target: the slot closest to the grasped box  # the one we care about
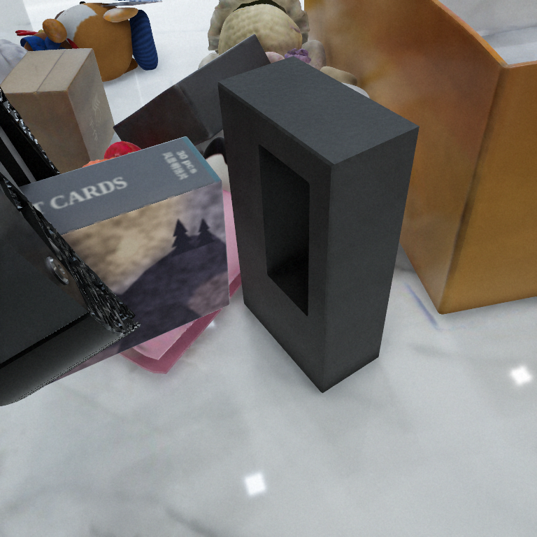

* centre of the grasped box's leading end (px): [211, 227]
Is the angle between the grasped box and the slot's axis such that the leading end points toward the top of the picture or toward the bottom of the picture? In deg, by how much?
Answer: 3.5° down
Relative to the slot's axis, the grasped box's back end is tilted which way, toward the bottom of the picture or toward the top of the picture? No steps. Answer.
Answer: up
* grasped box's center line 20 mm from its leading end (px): [152, 249]
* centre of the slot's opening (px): [284, 236]
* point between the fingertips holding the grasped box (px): [77, 286]
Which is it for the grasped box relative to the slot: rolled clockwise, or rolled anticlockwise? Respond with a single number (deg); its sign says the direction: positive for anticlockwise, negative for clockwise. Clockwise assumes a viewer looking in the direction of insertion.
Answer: -5.4
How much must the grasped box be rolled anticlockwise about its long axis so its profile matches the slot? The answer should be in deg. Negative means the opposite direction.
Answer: +5.4
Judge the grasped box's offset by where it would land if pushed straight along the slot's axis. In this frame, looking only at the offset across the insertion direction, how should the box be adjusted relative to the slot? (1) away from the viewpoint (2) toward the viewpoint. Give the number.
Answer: 1
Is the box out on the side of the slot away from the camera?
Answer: No
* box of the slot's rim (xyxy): [258, 143, 309, 317]
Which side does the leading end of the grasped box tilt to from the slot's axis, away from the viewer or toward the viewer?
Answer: toward
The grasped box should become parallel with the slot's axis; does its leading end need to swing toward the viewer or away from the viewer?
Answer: away
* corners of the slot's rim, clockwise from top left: [258, 143], [309, 183], [308, 317], [267, 274]
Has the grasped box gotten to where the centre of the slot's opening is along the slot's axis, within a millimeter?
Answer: no
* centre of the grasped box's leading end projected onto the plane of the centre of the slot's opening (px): [270, 200]
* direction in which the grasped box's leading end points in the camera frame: [0.87, -0.37, 0.34]
